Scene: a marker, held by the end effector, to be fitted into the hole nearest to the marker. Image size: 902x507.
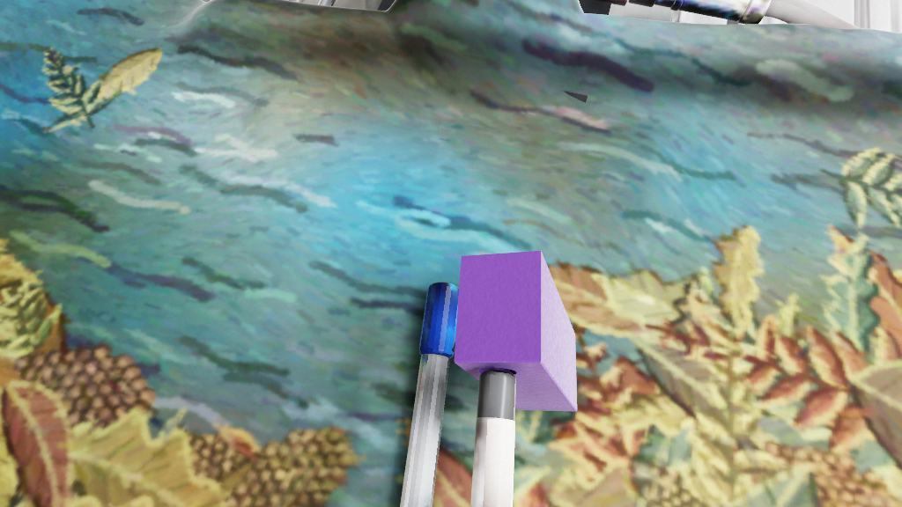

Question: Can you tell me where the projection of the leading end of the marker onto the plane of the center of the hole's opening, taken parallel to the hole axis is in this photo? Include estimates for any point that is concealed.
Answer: [498, 368]
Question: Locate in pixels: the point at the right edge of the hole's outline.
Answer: [516, 372]
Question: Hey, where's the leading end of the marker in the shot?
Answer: [497, 372]
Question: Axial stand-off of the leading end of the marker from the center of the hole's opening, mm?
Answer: 1.3 mm
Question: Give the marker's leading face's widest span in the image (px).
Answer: 36 px
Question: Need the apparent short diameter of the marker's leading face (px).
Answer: 7 px
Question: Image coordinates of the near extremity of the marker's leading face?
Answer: [498, 368]
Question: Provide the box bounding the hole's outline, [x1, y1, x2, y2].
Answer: [477, 367, 516, 375]
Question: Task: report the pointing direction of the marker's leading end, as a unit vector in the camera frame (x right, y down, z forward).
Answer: [0.08, -0.92, 0.39]
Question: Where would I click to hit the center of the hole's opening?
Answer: [497, 371]
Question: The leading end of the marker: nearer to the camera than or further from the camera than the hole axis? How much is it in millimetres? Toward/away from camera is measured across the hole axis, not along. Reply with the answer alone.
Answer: Nearer, 5.9 mm
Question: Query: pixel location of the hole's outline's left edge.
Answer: [477, 370]
